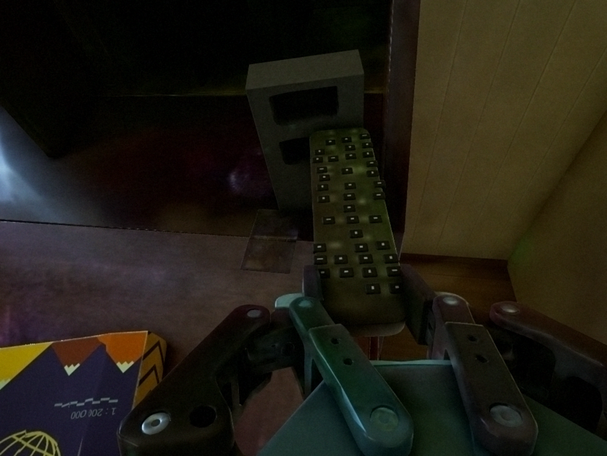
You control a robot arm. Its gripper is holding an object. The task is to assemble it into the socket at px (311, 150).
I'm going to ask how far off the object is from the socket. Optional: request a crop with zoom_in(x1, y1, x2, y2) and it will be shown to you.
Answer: zoom_in(210, 50, 460, 300)
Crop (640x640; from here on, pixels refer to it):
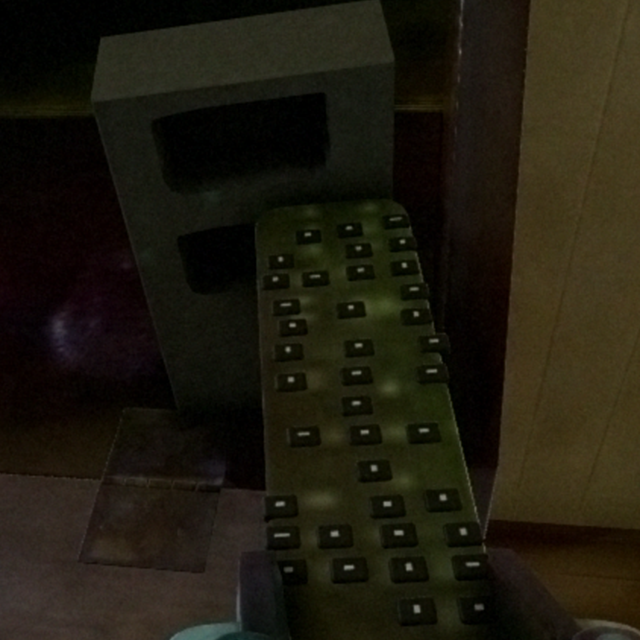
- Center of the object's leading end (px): x=329, y=227
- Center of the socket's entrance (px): x=258, y=257
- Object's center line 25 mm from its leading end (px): x=336, y=286
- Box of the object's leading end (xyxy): [266, 196, 391, 256]
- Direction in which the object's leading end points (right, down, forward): [-0.02, -0.78, 0.63]
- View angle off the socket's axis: 39°
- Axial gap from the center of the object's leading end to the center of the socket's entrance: 2 mm
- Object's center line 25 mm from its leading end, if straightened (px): x=336, y=287
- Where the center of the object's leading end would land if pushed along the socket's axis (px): x=328, y=223

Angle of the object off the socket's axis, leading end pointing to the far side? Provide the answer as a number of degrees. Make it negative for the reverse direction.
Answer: 1

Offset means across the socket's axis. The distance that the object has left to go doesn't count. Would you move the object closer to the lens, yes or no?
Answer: No

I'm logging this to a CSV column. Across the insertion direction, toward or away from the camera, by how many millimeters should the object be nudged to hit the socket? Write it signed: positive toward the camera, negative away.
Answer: -9

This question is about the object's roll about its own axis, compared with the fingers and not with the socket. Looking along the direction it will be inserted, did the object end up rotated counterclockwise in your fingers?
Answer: Yes

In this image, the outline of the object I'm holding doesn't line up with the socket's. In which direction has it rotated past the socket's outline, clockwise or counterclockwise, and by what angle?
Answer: Clockwise, 2°.
